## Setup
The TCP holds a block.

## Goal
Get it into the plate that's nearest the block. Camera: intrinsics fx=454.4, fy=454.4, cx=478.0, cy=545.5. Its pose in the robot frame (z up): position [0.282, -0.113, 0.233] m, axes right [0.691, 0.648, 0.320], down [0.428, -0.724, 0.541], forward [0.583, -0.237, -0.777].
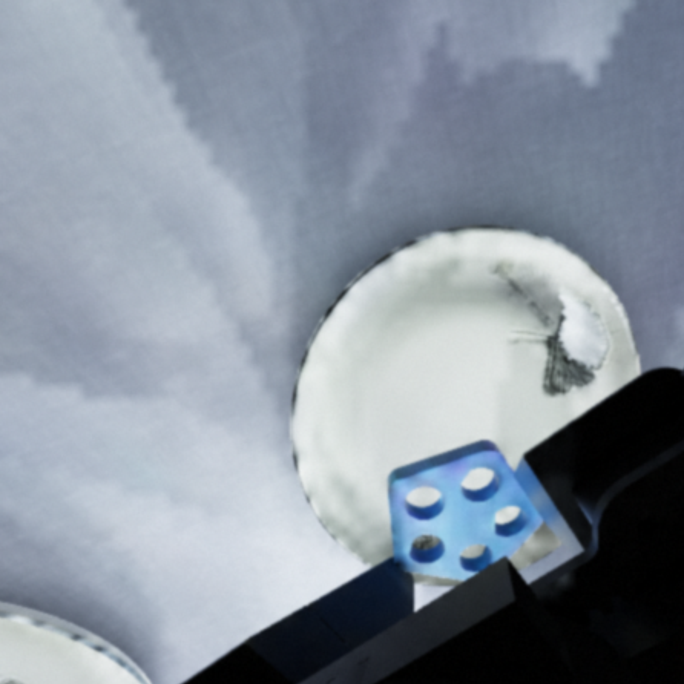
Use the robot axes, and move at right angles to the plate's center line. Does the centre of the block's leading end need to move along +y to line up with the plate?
Yes
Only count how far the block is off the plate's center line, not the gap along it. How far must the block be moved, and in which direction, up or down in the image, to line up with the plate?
8.0 mm down
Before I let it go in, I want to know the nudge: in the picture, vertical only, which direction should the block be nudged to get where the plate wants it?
Down
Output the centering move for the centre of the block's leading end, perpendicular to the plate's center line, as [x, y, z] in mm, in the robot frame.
[30.6, 17.6, 0.0]
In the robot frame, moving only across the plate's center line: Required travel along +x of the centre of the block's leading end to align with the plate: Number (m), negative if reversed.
0.0306
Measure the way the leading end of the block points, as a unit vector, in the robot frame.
[0.07, 0.13, -0.99]
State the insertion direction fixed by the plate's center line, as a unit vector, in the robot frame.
[0.00, 0.00, -1.00]
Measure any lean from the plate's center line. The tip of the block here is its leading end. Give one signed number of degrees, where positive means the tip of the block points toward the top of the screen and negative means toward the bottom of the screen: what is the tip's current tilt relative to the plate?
2.9
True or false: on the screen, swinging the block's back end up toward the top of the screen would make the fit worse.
False
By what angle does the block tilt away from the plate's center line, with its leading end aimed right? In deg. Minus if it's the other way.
8.2
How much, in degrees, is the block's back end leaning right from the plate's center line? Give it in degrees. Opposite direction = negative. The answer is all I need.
-8.2
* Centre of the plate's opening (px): [484, 444]
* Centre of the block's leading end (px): [459, 512]
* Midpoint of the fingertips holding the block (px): [464, 522]
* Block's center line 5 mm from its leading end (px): [461, 520]
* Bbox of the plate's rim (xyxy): [297, 233, 636, 583]
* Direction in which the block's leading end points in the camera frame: [-0.18, -0.60, 0.78]
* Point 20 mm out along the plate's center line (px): [498, 460]
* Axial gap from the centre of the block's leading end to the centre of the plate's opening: 0.0721 m
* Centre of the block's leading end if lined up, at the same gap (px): [547, 515]
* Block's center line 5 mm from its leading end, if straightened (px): [463, 519]
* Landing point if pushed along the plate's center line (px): [415, 437]
